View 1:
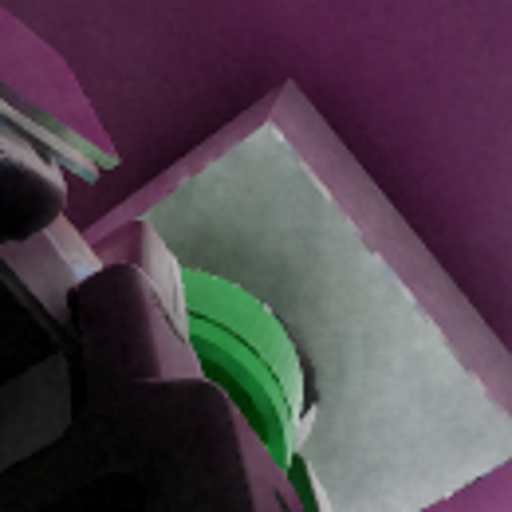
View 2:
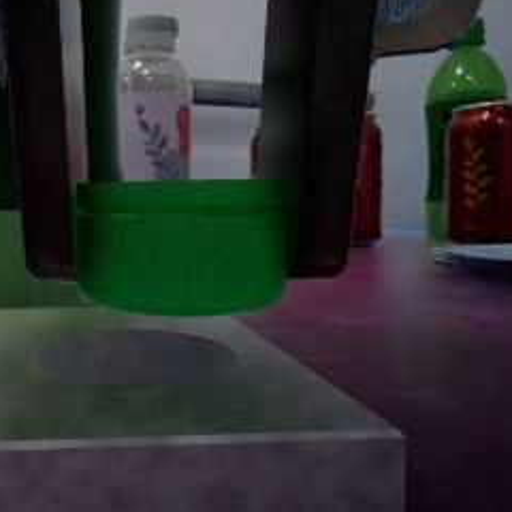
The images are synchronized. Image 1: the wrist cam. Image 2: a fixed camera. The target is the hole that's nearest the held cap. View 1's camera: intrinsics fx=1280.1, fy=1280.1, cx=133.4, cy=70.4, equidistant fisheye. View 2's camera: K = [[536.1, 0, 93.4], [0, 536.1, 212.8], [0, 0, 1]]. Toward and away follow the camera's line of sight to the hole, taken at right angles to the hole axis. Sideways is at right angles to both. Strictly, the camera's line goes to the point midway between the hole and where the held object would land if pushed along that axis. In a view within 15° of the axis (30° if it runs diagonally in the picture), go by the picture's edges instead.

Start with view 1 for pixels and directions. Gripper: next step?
Shift the held cap 2.7 mm right and 6.7 mm away from the camera. Then guide it straight in.
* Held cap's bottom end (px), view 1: (182, 372)
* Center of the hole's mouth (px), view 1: (199, 387)
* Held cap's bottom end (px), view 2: (177, 297)
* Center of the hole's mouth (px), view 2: (135, 352)
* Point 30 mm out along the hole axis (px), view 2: (134, 153)
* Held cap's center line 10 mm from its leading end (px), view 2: (177, 227)
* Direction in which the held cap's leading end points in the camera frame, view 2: [0.02, 1.00, 0.04]
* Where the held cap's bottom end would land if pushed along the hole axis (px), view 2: (178, 360)
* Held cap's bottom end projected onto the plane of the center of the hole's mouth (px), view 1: (199, 337)
